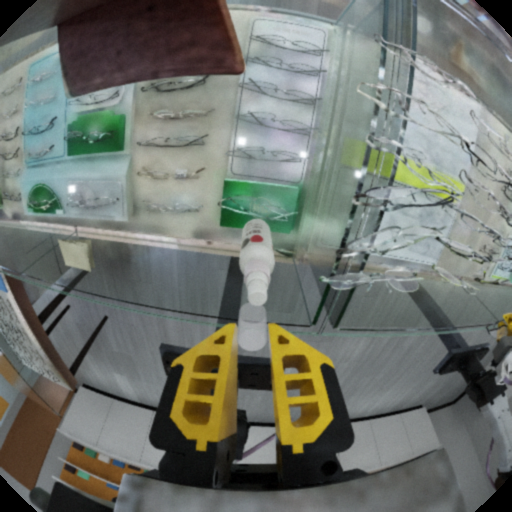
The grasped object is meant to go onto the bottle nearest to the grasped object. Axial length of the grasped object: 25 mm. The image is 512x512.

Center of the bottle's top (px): (257, 299)
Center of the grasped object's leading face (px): (252, 313)
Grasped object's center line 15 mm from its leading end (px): (252, 329)
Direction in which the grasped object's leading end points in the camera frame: [0.01, -0.38, 0.92]
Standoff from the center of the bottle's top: 12 mm
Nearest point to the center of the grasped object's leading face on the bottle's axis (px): (257, 311)
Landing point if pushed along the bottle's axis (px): (253, 300)
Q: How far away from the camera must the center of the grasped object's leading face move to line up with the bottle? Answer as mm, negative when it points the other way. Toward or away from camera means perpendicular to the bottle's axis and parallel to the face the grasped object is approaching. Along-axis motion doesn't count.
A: -2
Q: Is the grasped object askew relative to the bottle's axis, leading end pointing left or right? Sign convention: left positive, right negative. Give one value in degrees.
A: 0
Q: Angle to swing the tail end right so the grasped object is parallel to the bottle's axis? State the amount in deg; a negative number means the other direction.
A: 0
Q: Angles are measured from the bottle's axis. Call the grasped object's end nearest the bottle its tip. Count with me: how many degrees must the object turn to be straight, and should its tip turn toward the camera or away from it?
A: 6 degrees, toward the camera.
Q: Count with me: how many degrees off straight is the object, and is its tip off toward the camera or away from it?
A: 6 degrees, away from the camera.
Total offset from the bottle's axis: 3 mm
